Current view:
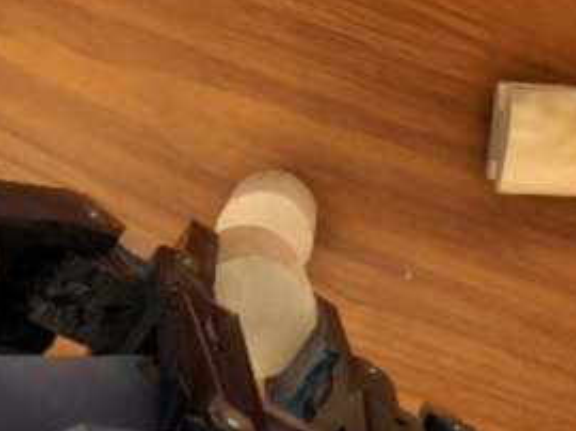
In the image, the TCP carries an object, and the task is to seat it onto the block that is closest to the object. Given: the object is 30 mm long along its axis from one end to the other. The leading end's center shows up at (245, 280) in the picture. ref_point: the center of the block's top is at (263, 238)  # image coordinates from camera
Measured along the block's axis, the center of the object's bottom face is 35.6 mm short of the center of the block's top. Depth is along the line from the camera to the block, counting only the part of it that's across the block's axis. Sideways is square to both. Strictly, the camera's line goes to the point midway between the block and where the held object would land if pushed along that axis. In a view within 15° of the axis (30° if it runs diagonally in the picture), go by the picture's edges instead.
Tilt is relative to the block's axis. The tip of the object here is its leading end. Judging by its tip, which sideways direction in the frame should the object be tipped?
Right
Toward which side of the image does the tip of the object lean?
Left
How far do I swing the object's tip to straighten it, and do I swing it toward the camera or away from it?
5.9°, toward the camera
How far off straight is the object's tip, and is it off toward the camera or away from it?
5.9°, away from the camera
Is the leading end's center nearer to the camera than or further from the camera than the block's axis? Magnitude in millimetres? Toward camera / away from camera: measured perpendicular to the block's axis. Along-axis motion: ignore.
further, 0.2 mm
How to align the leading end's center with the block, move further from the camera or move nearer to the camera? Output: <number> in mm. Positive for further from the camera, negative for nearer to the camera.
-0.2
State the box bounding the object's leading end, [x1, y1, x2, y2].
[187, 224, 304, 333]
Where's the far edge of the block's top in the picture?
(246, 281)
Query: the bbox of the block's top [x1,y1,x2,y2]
[214, 191, 312, 284]
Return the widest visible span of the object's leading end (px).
117 px
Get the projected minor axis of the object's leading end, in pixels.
108 px
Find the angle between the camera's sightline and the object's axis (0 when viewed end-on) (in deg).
17.0°
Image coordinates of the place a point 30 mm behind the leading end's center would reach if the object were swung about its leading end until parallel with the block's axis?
(226, 327)
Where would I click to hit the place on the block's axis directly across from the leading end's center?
(247, 279)
